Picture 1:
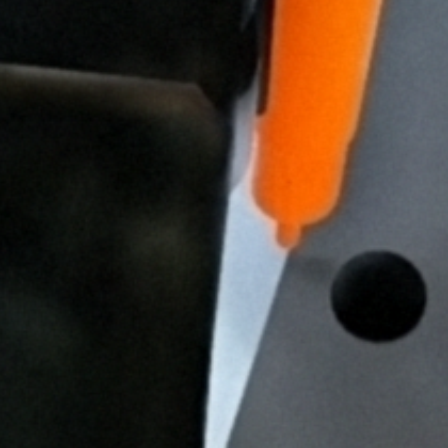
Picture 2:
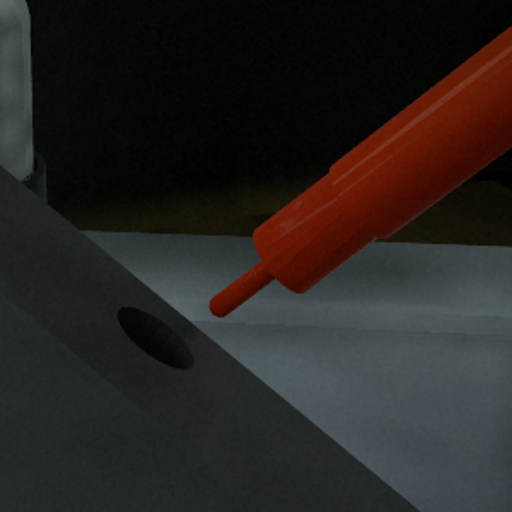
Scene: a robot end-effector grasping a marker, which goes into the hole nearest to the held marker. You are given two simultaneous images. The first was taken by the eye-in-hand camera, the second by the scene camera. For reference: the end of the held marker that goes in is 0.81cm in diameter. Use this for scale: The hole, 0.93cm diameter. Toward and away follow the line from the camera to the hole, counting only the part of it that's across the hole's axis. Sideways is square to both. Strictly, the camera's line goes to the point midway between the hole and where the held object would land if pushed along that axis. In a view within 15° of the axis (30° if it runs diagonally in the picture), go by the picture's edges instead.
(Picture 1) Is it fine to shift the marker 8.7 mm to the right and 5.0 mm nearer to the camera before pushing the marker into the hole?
No. Tilt the marker's back end 7 degrees to the left and 12 degrees nearer to the camera, pivoting on its leading end. Then make that move, and slide it straight in.
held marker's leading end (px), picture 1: [286, 243]
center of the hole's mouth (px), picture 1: [378, 295]
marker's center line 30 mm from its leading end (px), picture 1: [315, 45]
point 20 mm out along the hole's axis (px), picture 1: [381, 223]
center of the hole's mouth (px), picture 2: [155, 338]
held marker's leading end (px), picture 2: [211, 312]
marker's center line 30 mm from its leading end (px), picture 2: [436, 142]
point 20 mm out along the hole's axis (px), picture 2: [272, 186]
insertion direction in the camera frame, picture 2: [-0.52, 0.75, 0.40]
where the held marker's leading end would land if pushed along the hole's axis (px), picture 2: [199, 328]
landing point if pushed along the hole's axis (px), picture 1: [287, 251]

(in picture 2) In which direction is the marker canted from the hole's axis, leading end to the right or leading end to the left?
left

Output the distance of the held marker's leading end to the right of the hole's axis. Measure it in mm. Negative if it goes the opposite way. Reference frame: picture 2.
2.9

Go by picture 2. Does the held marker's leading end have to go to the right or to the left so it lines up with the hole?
left
